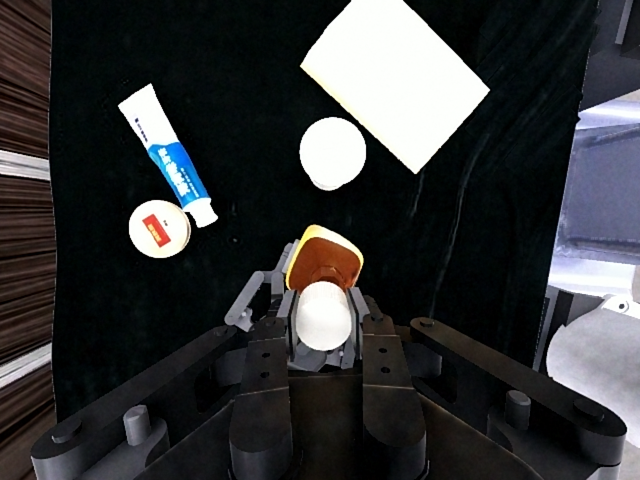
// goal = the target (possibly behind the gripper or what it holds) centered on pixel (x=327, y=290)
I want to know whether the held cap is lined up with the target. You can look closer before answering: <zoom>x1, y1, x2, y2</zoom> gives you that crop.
<zoom>270, 240, 370, 340</zoom>
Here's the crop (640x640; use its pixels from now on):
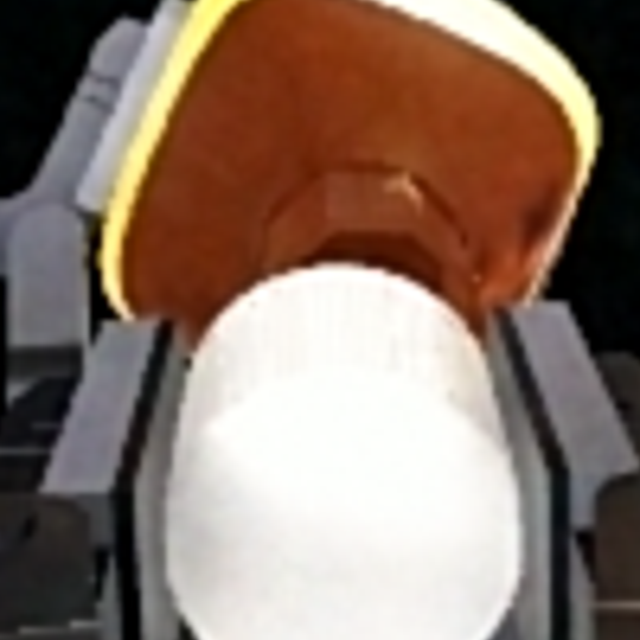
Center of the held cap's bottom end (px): [338, 414]
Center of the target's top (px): [370, 324]
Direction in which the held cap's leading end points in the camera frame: [-0.01, -0.17, 0.99]
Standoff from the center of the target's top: 1.48 cm
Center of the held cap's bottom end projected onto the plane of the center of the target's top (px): [334, 364]
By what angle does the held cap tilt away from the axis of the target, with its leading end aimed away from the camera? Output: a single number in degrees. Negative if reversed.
-4
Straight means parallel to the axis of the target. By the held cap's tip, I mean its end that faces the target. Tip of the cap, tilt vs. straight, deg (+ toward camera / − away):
4°
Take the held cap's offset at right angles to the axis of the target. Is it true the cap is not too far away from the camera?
No
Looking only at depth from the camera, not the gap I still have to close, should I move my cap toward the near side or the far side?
Toward the near side.
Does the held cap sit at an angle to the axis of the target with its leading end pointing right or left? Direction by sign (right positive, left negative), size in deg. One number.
1
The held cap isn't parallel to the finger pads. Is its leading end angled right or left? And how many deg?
0 deg
